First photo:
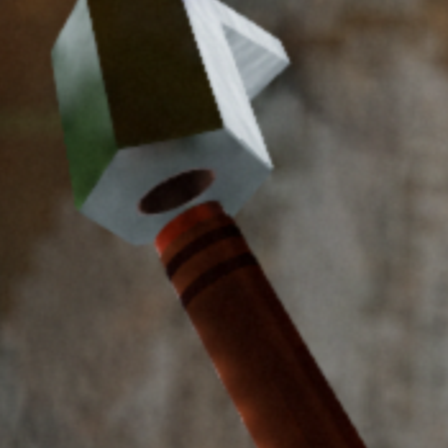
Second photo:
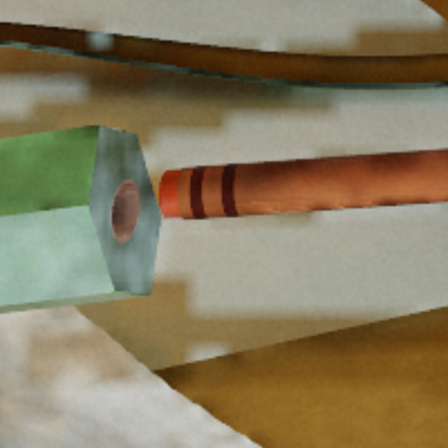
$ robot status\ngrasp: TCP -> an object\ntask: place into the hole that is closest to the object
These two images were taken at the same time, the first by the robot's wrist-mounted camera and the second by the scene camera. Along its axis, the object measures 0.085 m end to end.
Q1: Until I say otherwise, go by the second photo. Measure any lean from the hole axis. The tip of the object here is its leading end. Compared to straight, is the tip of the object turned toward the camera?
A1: Yes
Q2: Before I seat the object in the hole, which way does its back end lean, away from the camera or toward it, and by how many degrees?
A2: Away from the camera, by 12 degrees.
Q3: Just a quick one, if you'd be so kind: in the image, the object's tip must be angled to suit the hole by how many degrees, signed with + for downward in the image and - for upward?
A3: +3°
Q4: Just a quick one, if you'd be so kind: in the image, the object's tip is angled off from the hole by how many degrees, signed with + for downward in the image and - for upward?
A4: -3°
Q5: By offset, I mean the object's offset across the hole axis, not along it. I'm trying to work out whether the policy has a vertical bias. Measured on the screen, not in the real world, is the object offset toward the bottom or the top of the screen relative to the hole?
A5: Top
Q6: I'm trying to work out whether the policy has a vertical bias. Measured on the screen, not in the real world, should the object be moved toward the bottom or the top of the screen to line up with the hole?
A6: Bottom
